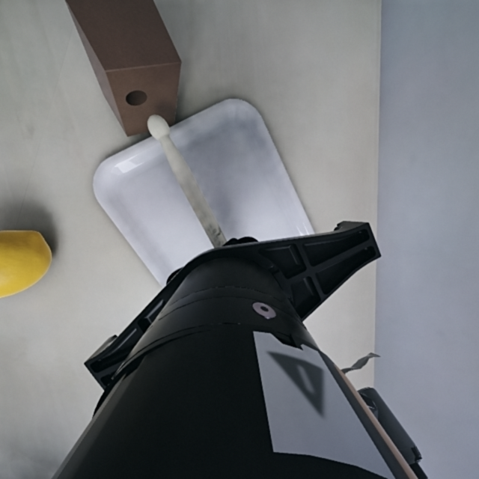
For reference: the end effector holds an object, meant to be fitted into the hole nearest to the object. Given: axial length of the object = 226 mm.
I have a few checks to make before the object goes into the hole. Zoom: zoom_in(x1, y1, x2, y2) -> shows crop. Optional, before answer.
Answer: zoom_in(90, 70, 200, 180)
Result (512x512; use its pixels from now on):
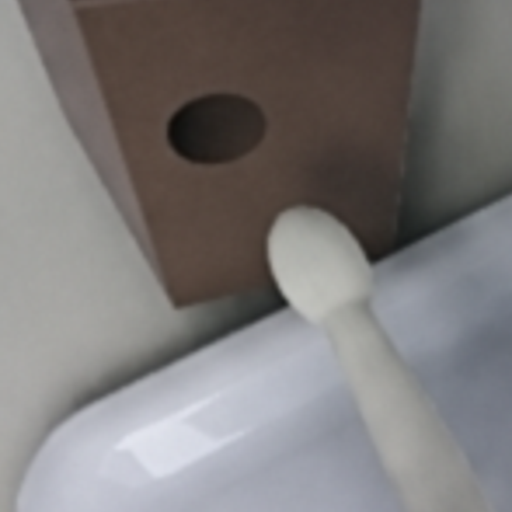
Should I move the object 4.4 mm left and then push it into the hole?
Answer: Not yet. Tilt the object's tail end 3.7° closer to the camera, pivoting on its leading end. Then make that move, and push it straight in.
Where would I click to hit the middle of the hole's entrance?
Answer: [218, 130]
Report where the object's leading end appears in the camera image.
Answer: [291, 213]
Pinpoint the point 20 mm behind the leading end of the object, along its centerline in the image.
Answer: [356, 334]
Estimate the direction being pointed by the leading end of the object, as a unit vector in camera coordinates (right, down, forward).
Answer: [-0.42, -0.86, -0.27]
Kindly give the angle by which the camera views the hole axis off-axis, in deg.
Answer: 57.1
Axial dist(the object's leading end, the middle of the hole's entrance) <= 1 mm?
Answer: No
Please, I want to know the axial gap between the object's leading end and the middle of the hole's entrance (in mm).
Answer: 14.9
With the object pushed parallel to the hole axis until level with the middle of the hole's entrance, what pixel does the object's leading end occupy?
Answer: [242, 120]
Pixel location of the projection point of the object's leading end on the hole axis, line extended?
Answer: [267, 223]
